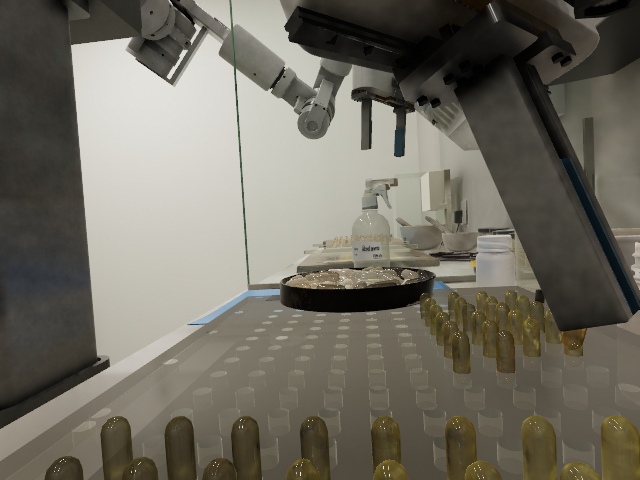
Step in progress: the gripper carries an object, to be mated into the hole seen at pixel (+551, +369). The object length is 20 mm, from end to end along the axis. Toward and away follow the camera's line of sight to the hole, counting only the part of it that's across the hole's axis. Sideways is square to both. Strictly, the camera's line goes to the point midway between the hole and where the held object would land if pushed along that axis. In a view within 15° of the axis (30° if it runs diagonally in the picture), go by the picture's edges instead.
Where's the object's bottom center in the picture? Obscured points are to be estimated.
(570, 348)
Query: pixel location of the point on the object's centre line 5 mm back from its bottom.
(573, 335)
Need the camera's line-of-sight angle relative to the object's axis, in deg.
68
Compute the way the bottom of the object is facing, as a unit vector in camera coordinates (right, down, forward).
[-0.08, 0.97, 0.24]
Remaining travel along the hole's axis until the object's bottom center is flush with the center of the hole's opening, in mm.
8.4 mm
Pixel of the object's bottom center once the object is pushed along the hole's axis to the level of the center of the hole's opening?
(570, 372)
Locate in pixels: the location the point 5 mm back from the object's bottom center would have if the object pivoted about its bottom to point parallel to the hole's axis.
(569, 334)
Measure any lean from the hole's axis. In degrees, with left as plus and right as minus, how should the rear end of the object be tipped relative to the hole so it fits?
+13°
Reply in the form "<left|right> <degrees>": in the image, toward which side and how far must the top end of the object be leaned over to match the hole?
left 13
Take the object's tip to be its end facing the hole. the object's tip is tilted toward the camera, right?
no
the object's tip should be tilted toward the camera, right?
yes
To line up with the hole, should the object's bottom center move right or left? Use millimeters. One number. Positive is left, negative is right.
+5.9
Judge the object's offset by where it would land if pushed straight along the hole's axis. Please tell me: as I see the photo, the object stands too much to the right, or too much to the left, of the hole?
Too much to the right
